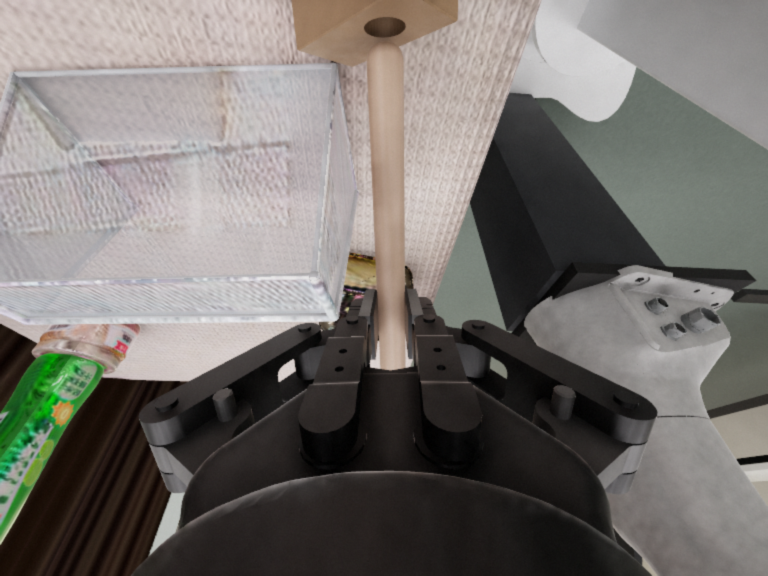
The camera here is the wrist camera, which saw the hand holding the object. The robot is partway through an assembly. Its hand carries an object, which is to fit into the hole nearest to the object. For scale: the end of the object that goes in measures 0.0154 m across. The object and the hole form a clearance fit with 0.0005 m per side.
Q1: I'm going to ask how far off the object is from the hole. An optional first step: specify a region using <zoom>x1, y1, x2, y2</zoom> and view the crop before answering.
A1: <zoom>310, 0, 510, 200</zoom>
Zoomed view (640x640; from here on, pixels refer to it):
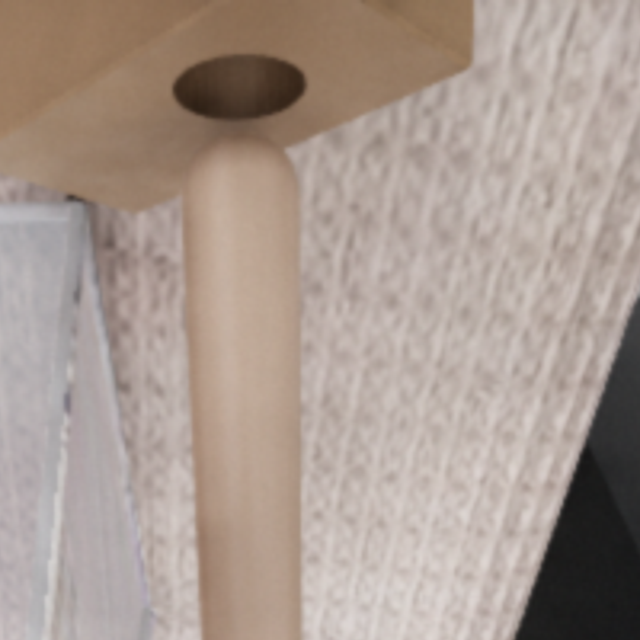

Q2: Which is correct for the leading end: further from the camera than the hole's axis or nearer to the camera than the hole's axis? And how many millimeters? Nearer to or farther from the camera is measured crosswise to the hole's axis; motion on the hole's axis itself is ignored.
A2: 2.1 mm further

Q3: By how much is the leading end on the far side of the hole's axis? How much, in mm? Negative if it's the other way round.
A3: 2.1

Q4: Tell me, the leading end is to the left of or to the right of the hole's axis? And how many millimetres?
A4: 0.3 mm left

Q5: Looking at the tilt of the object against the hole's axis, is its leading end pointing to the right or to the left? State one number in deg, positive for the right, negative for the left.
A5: 0
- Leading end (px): (238, 145)
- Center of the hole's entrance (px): (239, 89)
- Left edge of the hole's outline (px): (172, 93)
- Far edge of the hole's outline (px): (240, 120)
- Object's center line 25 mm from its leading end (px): (244, 368)
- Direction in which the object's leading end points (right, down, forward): [-0.03, -0.94, -0.33]
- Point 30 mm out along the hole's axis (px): (247, 367)
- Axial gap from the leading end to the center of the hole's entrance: 4.8 mm
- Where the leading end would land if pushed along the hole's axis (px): (237, 97)
